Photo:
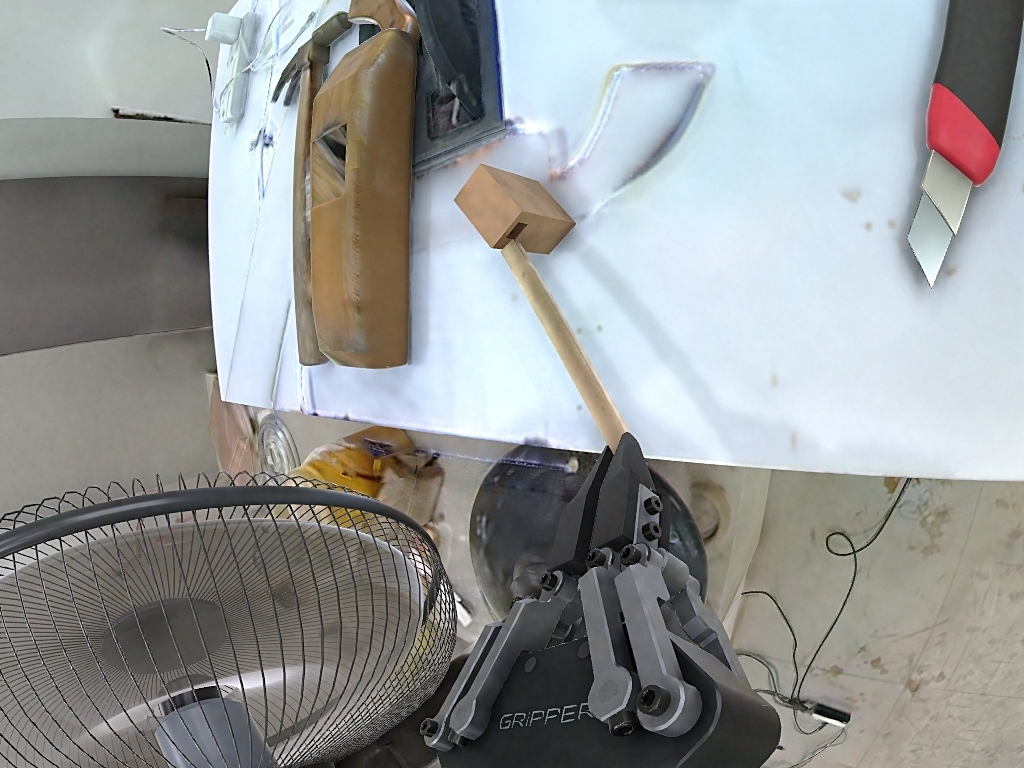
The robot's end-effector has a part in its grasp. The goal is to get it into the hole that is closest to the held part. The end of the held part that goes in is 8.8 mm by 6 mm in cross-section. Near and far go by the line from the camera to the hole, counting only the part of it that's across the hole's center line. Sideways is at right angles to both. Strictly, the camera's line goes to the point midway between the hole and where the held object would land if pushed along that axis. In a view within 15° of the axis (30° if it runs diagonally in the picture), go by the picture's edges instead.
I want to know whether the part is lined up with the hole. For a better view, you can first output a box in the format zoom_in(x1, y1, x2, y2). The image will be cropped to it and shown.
zoom_in(460, 200, 560, 300)
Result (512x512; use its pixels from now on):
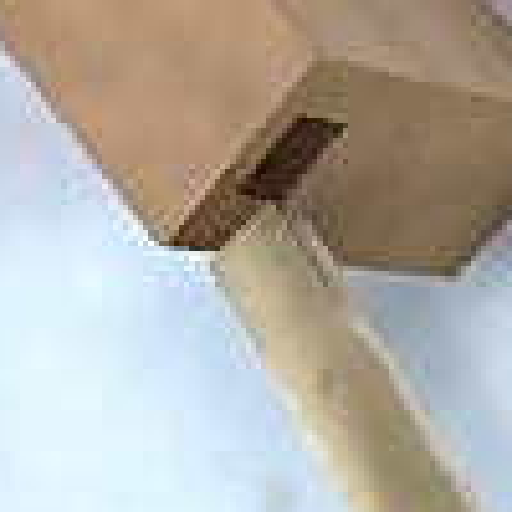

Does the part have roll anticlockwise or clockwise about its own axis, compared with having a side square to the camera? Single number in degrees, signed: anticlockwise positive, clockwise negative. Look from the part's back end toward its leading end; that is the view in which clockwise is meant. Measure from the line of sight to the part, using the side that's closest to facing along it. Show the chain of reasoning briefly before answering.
Across its leading end, its midline runs from [223, 271] to [290, 209]
Square to the camera, that would run from [215, 264] to [298, 216]
So it's rolled about 21° anticlockwise
=> +21

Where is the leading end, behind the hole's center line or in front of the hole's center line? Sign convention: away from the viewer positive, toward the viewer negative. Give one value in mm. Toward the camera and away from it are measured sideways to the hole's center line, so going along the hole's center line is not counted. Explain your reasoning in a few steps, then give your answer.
Leading end at [256, 240], hole at [290, 159]
Gap along the axis ≈ 3.7 mm
Pushed straight in, it lands at [234, 212]
Its miss has a component of 7.5 px away from the viewer
Scale that way ≈ 5.35 px/mm
Offset = 7.5 / 5.35 = 1.4 mm
=> +1.4

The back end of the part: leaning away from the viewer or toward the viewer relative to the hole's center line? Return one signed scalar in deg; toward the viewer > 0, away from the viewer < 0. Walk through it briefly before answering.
Leading end at [256, 240]
20 mm back along its center line: [353, 402]
If it were straight, that would be at [382, 399]
The difference has a component of 12.7 px toward the viewer
At about 4.66 px/mm, that's 12.7 / 4.66 = 2.7 mm
Its back end leans asin(2.7 / 20) = 8° that way, so its leading end points away from the viewer
=> +8

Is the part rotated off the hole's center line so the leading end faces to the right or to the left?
right

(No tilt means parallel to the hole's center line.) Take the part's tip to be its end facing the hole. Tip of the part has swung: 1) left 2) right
2
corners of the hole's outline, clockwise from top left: [299, 113], [348, 122], [281, 203], [231, 196]
